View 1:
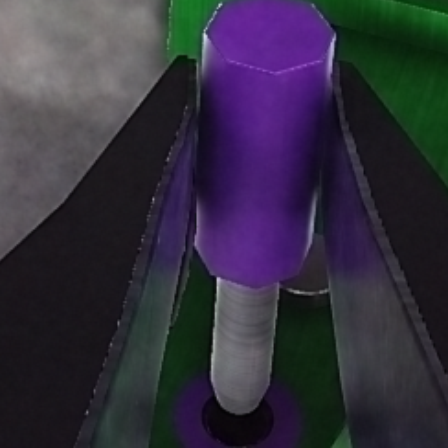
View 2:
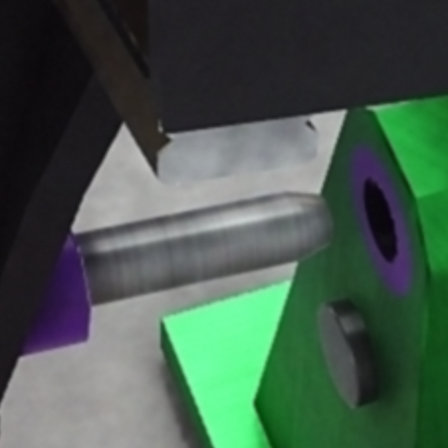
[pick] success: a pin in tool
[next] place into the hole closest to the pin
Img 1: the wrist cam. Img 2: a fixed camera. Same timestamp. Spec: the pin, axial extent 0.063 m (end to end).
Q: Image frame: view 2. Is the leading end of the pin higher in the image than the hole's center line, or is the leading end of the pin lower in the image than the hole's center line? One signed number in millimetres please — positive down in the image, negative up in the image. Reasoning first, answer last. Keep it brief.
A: Leading end at (324, 219), hole at (381, 220)
Gap along the axis ≈ 6.9 mm
Pushed straight in, it lands at (380, 202)
Its miss has a component of 17.6 px up in the image
Scale that way ≈ 8.83 px/mm
Offset = 17.6 / 8.83 = 2.0 mm
Final answer: -2.0

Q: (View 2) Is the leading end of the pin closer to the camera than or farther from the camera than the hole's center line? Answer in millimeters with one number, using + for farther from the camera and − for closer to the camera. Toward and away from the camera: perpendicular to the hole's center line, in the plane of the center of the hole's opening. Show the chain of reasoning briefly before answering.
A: View 2: leading end at (324, 219), hole at (381, 220)
View 1: leading end at (238, 396), hole at (237, 418)
Let g be the gap along the axis, d the offset away from view 2's camera, and s the offset downward in view 2
s ≈ -2.0 mm
In view 2 it looks 6.1 mm out along the axis: 0.96 g + 0.28 d = 6.1
In view 1 it looks -0.1 mm across the axis (right is positive): 0.73 d - 0.69 s = -0.1
Solving: g = 6.9 mm, d = -2.0 mm
Final answer: -2.0

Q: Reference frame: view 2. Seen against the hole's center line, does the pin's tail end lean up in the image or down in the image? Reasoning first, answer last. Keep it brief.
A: Leading end at (324, 219)
20 mm back along its center line: (153, 255)
If it were straight, that would be at (154, 270)
The difference has a component of 15.2 px up in the image
At about 9.26 px/mm, that's 15.2 / 9.26 = 1.6 mm
Its tail end leans asin(1.6 / 20) = 5° that way, so its leading end points down in the image
Final answer: up

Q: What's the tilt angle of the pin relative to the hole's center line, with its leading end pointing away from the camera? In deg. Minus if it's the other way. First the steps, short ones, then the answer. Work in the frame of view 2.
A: Leading end at (324, 219)
20 mm back along its center line: (153, 255)
If it were straight, that would be at (154, 270)
The difference has a component of 2.1 px closer to the camera
At about 1.54 px/mm, that's 2.1 / 1.54 = 1.4 mm
Its tail end leans asin(1.4 / 20) = 4° that way, so its leading end points farther from the camera
Final answer: 4
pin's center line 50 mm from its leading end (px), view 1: (262, 116)
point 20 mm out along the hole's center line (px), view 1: (245, 306)
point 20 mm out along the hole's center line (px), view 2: (216, 271)
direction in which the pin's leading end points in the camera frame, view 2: [0.89, -0.23, 0.39]
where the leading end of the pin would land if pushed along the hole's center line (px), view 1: (235, 434)
